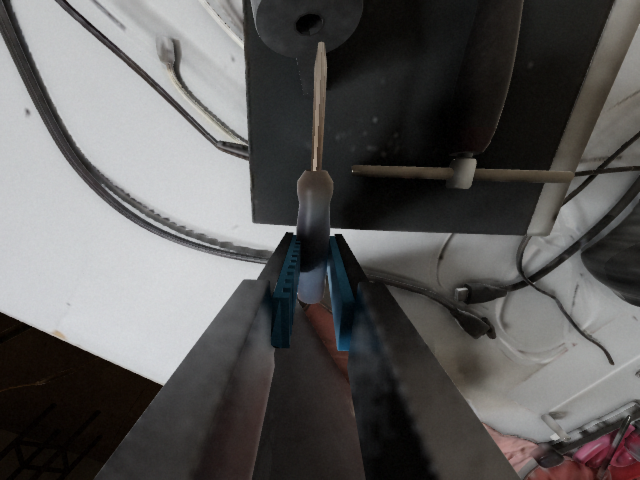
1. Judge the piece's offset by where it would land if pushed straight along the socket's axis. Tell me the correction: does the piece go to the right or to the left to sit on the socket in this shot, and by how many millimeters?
To the left, 3.1 millimeters
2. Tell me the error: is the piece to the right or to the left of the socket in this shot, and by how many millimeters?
To the right, 3.1 millimeters
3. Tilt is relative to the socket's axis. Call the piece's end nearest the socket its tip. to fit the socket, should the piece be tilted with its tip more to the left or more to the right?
left
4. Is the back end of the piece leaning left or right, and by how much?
Left, 11°
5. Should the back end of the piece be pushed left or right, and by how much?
Right, 11°
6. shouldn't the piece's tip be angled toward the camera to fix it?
no
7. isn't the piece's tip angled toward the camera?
yes
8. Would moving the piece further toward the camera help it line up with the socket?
Yes
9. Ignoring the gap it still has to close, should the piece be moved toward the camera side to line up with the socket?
Yes
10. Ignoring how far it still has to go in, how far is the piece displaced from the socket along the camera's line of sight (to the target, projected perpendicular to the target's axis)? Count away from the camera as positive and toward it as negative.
+1.8 mm
